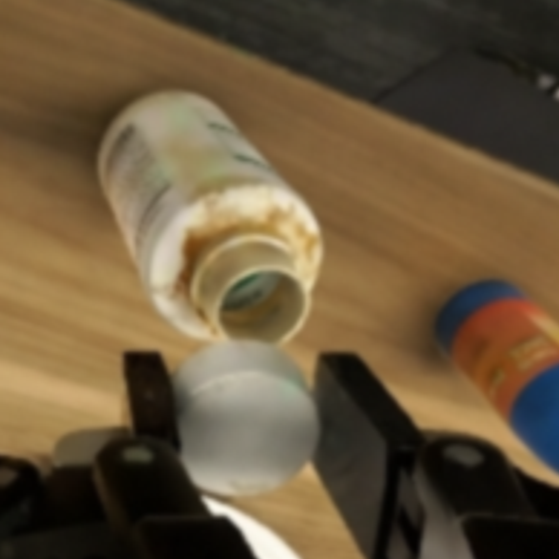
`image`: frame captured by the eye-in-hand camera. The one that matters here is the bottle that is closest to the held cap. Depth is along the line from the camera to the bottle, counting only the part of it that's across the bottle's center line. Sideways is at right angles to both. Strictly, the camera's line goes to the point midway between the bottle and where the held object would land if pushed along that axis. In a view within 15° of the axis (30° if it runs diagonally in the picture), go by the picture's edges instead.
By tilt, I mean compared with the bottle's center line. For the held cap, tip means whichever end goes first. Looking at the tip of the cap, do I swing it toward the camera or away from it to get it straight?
Toward
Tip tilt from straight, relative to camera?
5° away from the camera.
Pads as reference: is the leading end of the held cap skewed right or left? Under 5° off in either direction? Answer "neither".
neither
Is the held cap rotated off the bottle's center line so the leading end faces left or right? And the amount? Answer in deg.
4° right
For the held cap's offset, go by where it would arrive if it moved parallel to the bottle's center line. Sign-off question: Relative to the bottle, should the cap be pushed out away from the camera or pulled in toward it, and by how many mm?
Out away from the camera, 8.3 mm
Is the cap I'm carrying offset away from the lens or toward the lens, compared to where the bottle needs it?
It's offset toward the lens.
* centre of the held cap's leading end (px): (233, 401)
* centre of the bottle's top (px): (262, 309)
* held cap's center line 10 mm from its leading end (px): (243, 433)
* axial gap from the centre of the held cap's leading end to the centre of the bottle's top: 33.2 mm
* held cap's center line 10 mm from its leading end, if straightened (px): (249, 435)
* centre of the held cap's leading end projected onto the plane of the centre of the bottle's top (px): (190, 311)
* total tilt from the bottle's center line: 6°
